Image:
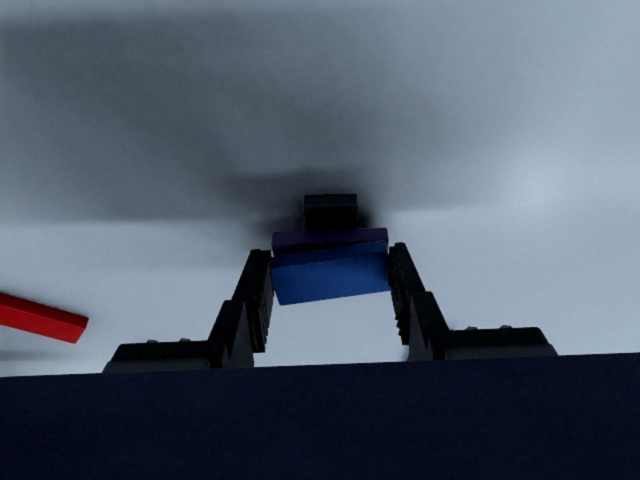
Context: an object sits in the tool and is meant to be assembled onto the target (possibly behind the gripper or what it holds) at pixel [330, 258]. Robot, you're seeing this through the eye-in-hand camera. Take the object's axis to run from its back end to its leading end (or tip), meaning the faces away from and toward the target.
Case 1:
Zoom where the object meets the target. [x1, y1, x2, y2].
[260, 180, 450, 370]
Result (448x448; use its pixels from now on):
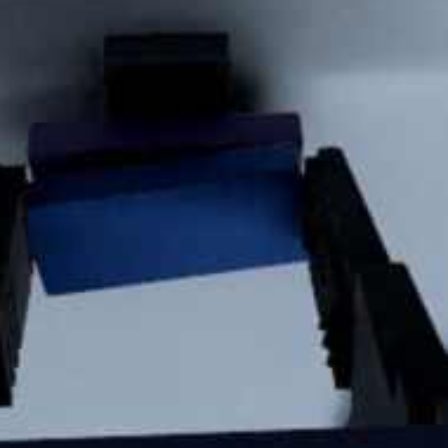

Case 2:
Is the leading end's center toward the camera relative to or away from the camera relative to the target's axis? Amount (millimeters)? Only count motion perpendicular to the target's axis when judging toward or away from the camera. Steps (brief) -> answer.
Leading end at (166,207), target at (166,186)
Gap along the axis ≈ 4.2 mm
Pushed straight on, it lands at (166,186)
Its miss has a component of 0.2 px away from the camera
Scale that way ≈ 3.8 px/mm
Offset = 0.2 / 3.8 = 0.1 mm
Answer: Away, 0.1 mm

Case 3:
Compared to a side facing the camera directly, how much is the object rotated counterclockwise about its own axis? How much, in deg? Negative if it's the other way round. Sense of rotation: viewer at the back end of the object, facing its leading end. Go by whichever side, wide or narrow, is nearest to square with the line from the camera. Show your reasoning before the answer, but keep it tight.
Across its leading end, its midline runs from (34,226) to (302,188)
Square to the camera, that would run from (30,211) to (303,203)
So it's rolled about 9° counterclockwise
Answer: 9

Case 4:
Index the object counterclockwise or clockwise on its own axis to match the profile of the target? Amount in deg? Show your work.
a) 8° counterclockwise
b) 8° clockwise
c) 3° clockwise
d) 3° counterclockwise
Across its leading end, its midline runs from (34,226) to (302,188)
Matched to the target, that would run from (31,213) to (303,201)
So it's rolled about 8° counterclockwise
Answer: b

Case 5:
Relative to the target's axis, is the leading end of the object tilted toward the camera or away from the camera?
Away

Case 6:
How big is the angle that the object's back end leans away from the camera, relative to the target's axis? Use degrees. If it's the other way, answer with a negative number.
-13

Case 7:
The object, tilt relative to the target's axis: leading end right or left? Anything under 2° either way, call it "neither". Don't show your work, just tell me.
neither

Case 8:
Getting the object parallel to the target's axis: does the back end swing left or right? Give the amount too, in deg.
0°

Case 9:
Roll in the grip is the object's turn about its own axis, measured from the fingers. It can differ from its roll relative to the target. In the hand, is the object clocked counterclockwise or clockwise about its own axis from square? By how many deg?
Counterclockwise, 7°
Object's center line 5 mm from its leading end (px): (167,228)
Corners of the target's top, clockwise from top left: (23,151), (305,141), (299,218), (39,226)
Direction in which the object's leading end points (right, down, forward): [0.00, -0.61, 0.79]
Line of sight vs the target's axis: 53°
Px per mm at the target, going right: 6.2
